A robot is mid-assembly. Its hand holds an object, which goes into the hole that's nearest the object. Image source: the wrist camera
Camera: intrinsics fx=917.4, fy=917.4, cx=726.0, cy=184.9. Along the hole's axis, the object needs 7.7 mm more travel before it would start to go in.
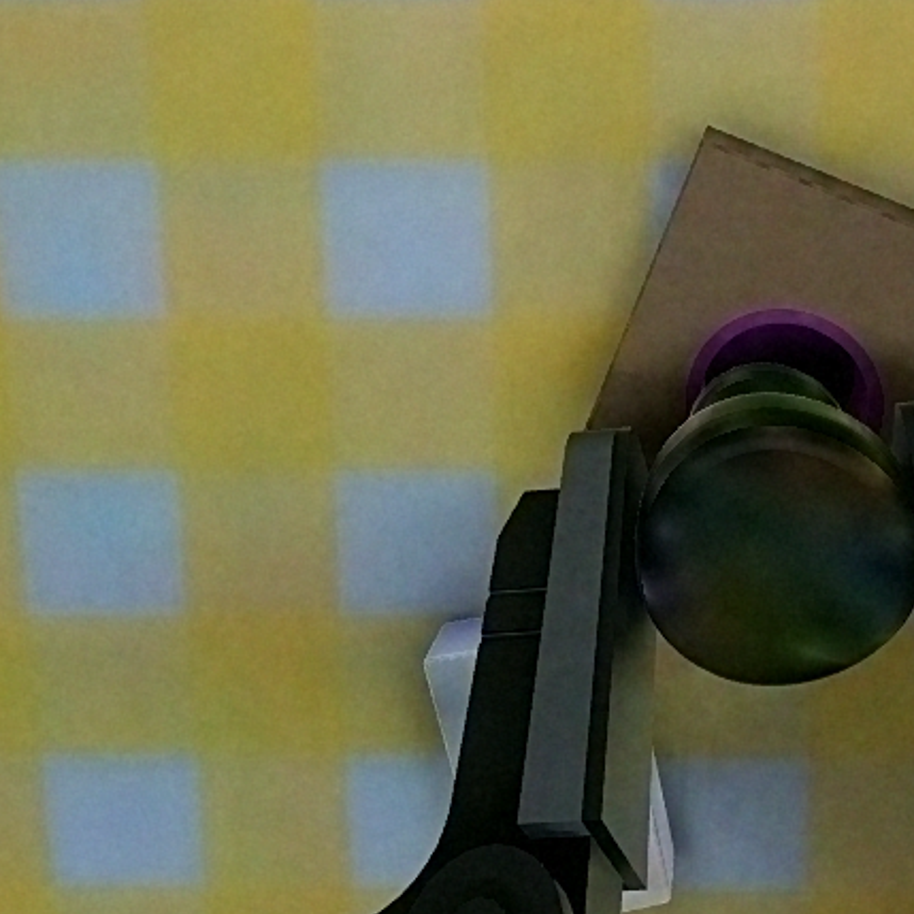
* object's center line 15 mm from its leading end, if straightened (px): [772, 487]
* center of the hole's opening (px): [784, 403]
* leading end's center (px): [767, 435]
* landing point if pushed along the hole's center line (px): [765, 413]
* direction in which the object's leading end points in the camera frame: [0.02, -0.17, 0.99]

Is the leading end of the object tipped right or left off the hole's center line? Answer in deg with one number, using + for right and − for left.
1

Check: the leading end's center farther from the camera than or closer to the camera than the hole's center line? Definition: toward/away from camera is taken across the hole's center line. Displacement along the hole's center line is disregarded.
farther

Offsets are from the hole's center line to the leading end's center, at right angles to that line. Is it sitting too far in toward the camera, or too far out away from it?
Too far out away from it

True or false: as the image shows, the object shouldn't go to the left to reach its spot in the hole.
True

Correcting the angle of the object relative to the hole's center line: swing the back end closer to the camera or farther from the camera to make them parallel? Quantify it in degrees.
2° closer

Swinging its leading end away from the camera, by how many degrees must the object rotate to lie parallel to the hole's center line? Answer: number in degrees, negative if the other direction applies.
2
